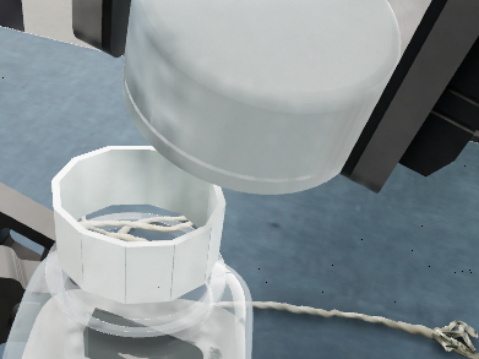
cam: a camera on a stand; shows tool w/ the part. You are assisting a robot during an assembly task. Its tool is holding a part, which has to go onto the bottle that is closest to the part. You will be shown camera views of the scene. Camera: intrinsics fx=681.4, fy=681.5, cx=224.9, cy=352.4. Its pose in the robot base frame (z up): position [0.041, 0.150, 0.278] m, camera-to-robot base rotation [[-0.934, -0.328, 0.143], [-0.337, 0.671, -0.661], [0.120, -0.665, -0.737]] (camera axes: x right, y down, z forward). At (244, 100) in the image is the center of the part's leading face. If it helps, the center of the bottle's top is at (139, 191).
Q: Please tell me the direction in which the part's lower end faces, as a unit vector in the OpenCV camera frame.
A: [-0.21, 0.47, 0.86]
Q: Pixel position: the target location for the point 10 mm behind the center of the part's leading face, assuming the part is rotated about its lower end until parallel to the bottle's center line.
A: (254, 40)
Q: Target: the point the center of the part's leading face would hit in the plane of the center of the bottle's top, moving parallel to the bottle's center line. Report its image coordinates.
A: (225, 226)
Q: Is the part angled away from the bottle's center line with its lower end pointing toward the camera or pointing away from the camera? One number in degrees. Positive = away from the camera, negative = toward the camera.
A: 13
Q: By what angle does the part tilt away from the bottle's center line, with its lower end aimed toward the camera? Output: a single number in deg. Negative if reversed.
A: -13
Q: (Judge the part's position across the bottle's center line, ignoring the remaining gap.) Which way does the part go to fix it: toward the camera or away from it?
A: Away from the camera, 8 mm.
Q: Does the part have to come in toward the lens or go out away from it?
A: out
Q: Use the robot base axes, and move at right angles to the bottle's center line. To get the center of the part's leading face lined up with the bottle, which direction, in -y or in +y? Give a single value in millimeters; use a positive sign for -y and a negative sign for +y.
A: 2
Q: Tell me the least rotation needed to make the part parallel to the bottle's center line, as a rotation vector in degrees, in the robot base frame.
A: [11, 9, 0]
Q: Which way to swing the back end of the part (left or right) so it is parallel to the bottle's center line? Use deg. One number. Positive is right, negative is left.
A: -5
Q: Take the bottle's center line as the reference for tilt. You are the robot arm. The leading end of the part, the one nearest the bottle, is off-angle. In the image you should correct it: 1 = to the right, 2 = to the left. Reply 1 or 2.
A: 1
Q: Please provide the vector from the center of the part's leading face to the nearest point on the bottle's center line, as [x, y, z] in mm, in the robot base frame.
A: [19.4, -2.1, 0.0]
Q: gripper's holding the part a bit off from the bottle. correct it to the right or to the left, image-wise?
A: to the left
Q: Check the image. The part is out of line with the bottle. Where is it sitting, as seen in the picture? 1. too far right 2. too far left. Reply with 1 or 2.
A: 1
